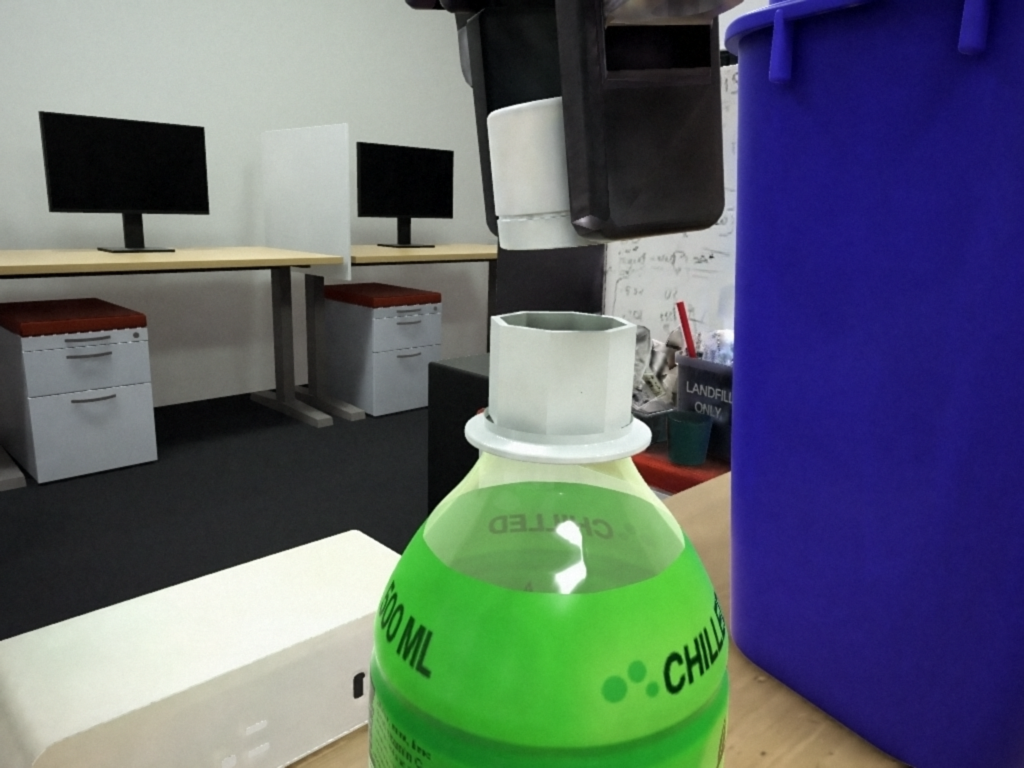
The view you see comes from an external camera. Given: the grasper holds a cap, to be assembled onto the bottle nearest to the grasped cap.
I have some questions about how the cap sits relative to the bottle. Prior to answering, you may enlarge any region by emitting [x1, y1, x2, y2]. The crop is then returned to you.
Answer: [460, 40, 800, 380]
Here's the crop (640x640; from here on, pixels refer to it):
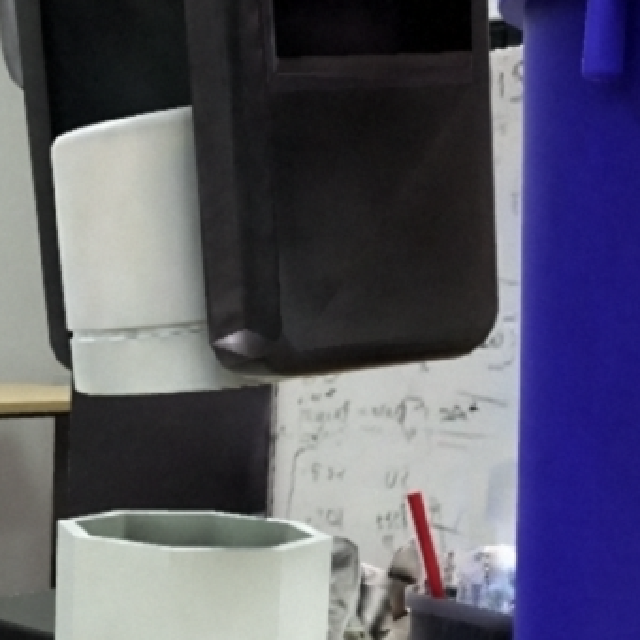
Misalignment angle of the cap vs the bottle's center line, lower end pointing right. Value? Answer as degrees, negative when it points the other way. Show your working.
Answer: Lower end at [246, 372]
10 mm back along its center line: [237, 253]
If it were straight, that would be at [253, 252]
The difference has a component of 15.9 px left
At about 11.86 px/mm, that's 15.9 / 11.86 = 1.3 mm
Its back end leans asin(1.3 / 10) = 7° that way, so its lower end points right
So: 7
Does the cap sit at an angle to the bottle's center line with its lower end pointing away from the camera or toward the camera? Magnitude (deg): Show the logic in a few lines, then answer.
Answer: If it were straight, the cap would be seen about 88° from end-on
It's seen about 86° from end-on
Its back end leans 88 - 86 = 2° toward the camera, so its lower end points away from the camera
So: away, 2°
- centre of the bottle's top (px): [193, 529]
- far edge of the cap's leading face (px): [244, 361]
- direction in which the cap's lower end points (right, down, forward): [0.11, 0.96, 0.25]
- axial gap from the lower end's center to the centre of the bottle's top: 13.9 mm
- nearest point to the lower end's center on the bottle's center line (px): [200, 370]
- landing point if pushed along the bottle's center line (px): [238, 532]
